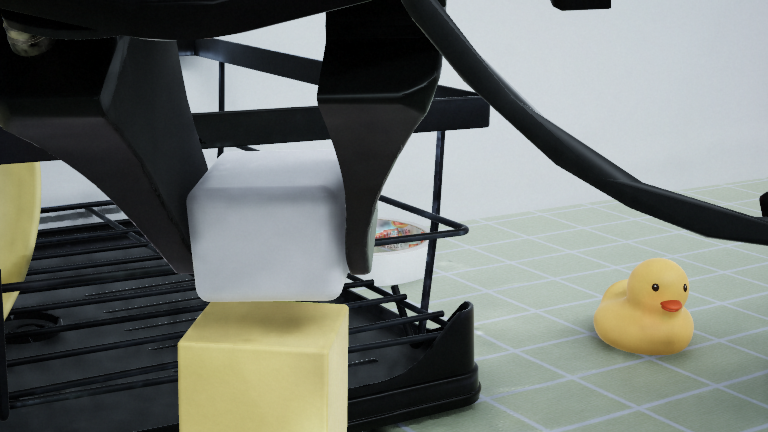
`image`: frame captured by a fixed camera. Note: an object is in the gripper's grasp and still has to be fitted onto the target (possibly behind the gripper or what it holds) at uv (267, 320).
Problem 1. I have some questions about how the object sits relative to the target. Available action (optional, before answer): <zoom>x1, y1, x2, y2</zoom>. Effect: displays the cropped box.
<zoom>90, 100, 420, 430</zoom>
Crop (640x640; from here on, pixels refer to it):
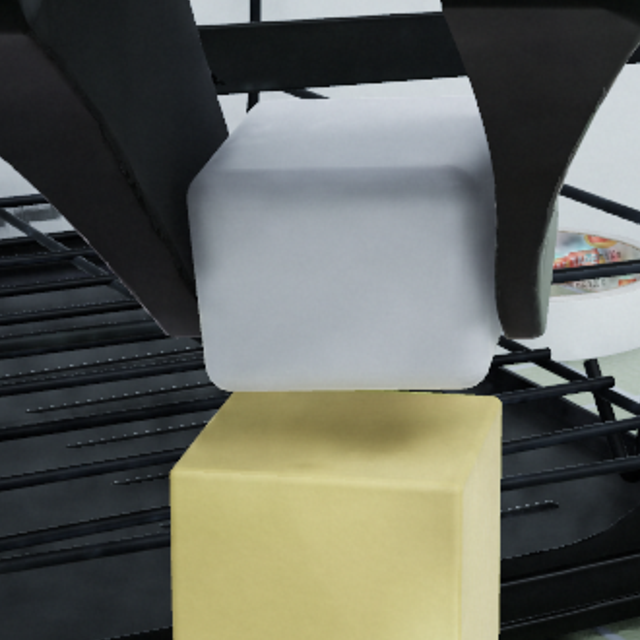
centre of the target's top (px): (343, 428)
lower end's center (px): (371, 342)
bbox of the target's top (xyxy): [166, 378, 503, 485]
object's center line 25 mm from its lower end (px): (354, 146)
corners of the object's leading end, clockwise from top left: (272, 295), (519, 292), (483, 396), (208, 398)
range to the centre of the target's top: 28.3 cm
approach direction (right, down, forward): [-0.02, 0.97, 0.24]
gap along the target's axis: 9.2 mm
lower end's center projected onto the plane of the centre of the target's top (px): (371, 414)

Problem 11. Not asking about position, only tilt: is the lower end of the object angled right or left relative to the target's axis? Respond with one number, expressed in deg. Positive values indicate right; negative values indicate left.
5

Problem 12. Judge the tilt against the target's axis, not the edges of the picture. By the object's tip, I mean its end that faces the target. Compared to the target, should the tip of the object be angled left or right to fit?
Left.

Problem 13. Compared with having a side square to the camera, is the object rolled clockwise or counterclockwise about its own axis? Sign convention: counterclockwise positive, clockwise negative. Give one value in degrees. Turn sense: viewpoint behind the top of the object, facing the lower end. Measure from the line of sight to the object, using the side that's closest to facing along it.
-12

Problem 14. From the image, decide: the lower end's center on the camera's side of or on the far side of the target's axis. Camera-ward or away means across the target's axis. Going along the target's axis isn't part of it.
far side

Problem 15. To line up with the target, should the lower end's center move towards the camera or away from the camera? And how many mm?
towards, 5.1 mm

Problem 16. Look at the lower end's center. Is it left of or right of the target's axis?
right

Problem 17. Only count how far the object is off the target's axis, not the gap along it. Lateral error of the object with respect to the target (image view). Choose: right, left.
Right

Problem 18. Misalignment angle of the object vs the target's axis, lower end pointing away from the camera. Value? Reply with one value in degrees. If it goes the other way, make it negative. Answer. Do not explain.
5

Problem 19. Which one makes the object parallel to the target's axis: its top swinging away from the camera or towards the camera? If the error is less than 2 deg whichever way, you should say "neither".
away
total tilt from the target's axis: 7 deg
